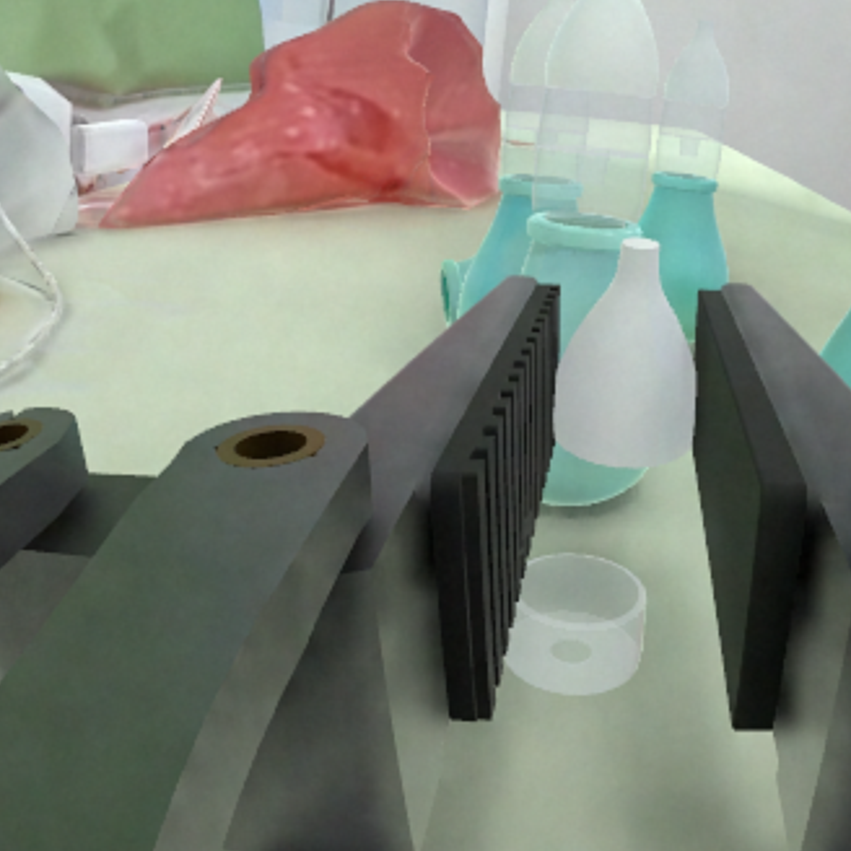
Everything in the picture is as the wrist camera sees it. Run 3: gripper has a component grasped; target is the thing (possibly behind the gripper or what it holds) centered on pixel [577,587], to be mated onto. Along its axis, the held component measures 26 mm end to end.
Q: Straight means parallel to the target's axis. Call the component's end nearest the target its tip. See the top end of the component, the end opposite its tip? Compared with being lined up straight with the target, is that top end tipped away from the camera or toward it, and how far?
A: Toward the camera, 7 degrees.

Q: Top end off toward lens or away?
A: toward

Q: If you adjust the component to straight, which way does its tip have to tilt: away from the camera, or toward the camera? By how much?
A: Toward the camera, 7 degrees

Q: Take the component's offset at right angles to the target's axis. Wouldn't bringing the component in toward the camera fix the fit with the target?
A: Yes

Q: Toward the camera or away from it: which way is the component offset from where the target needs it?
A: Away

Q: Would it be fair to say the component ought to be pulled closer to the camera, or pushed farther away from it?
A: pulled

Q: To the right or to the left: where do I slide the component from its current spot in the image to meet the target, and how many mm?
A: To the left, 3.6 mm

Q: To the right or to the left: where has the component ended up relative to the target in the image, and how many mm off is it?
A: To the right, 3.6 mm
